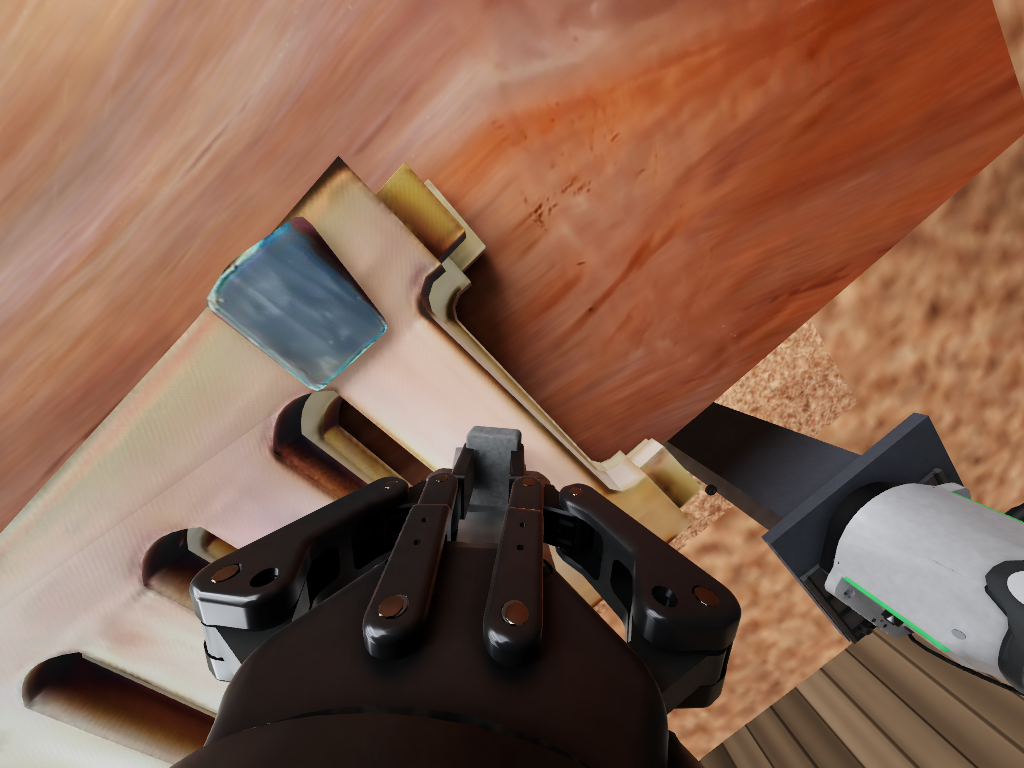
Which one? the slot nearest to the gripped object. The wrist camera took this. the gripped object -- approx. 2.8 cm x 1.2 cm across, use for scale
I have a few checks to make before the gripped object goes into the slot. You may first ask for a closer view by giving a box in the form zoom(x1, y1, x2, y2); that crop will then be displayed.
zoom(440, 410, 570, 540)
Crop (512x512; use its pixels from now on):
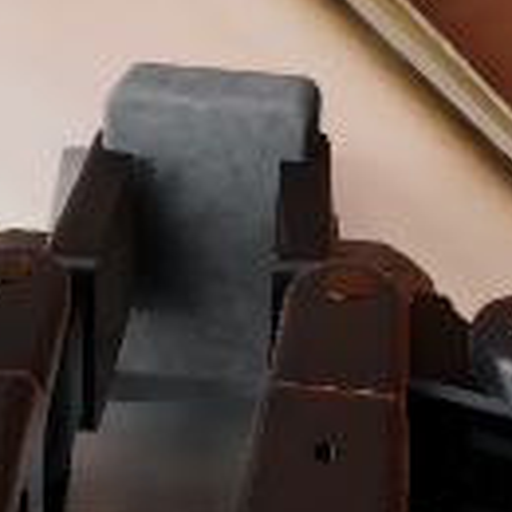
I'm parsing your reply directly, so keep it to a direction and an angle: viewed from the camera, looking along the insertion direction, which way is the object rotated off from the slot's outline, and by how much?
clockwise 13.4°
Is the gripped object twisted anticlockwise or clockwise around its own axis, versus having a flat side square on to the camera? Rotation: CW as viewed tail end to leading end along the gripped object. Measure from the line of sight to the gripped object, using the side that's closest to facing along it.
Clockwise
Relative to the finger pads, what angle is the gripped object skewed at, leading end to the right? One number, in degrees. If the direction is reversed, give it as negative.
0.1
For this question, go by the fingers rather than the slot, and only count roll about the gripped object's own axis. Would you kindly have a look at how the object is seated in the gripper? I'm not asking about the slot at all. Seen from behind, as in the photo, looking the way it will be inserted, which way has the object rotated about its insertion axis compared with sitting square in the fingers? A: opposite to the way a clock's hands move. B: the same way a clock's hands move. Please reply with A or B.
B
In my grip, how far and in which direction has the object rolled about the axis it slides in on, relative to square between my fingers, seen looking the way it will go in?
6.1° clockwise
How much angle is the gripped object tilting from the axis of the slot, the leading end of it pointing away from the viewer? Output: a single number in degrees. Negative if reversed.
0.8
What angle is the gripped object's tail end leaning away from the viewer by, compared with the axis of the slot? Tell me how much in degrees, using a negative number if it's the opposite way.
-0.8
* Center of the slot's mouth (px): (209, 368)
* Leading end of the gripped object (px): (208, 359)
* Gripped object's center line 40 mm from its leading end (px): (214, 94)
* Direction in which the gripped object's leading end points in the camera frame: [-0.03, 0.97, 0.23]
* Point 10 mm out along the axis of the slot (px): (210, 304)
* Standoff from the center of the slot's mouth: 1 mm
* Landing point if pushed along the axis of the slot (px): (208, 366)
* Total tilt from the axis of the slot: 0.8 deg
